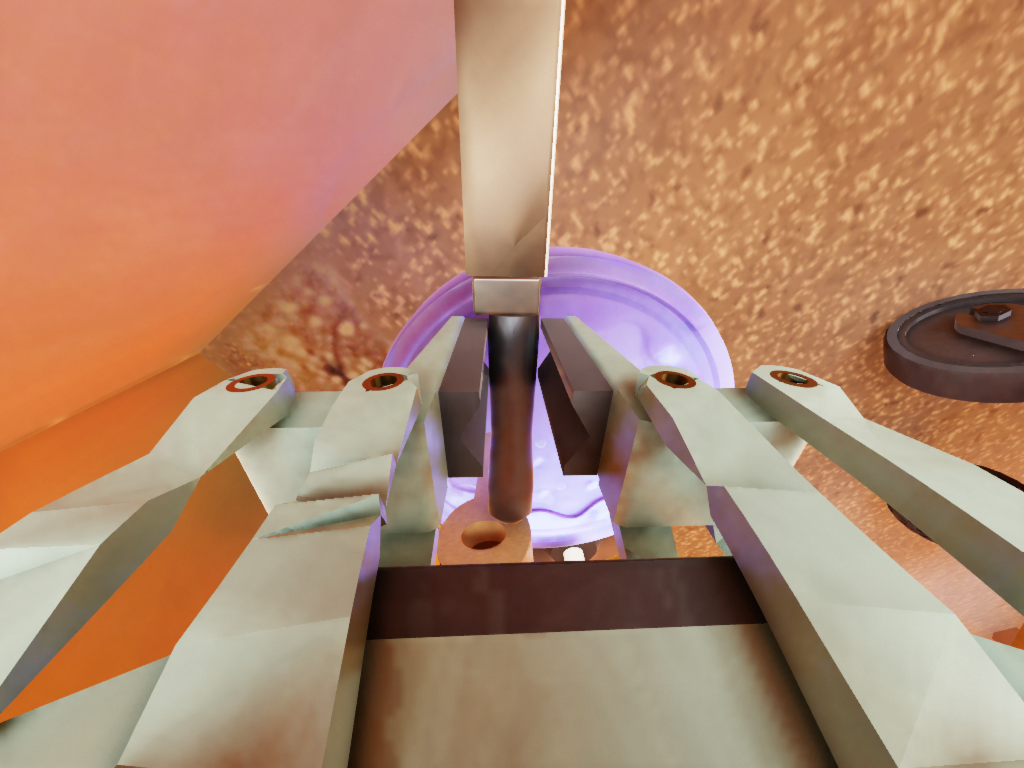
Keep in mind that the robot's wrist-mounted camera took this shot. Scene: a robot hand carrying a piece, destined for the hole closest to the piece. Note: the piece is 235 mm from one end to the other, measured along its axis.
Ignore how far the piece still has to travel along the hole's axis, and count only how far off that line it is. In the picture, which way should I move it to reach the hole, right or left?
left
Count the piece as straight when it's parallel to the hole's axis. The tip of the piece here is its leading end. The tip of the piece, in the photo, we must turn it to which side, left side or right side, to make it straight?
right
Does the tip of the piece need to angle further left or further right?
Further right
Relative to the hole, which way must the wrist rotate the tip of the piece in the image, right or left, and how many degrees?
Right, 6.3 degrees
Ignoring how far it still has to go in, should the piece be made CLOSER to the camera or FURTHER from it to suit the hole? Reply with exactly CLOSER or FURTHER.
CLOSER
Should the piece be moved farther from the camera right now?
No
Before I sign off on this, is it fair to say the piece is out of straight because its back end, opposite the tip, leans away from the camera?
Yes
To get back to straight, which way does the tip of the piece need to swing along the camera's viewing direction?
Away from the camera
